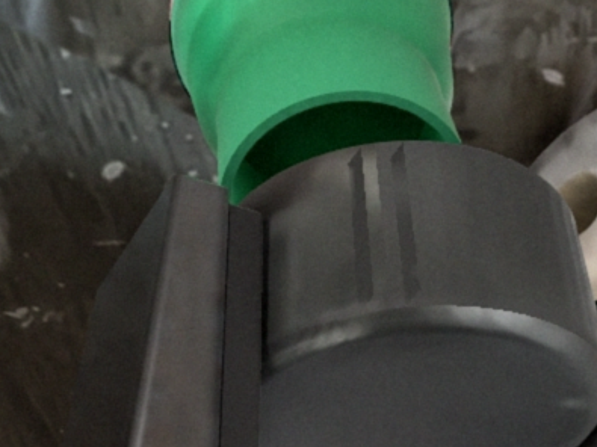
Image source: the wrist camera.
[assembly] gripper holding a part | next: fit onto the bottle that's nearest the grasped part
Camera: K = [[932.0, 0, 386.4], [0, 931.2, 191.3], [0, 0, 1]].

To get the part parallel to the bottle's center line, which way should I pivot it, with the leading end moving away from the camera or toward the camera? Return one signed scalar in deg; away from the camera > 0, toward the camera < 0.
11.3

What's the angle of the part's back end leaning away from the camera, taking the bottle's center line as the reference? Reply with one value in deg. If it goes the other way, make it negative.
11.3

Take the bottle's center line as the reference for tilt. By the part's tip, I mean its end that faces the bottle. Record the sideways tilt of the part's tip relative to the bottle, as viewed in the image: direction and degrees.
Right, 6.3°

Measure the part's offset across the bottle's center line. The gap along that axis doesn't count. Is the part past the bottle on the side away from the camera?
No

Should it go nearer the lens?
No
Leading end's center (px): [395, 264]
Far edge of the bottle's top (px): [369, 289]
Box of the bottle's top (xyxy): [220, 91, 471, 292]
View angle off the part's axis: 54.2°
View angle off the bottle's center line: 38.3°
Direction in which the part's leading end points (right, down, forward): [-0.08, -0.76, 0.65]
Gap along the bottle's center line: 14 mm
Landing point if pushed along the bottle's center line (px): [373, 179]
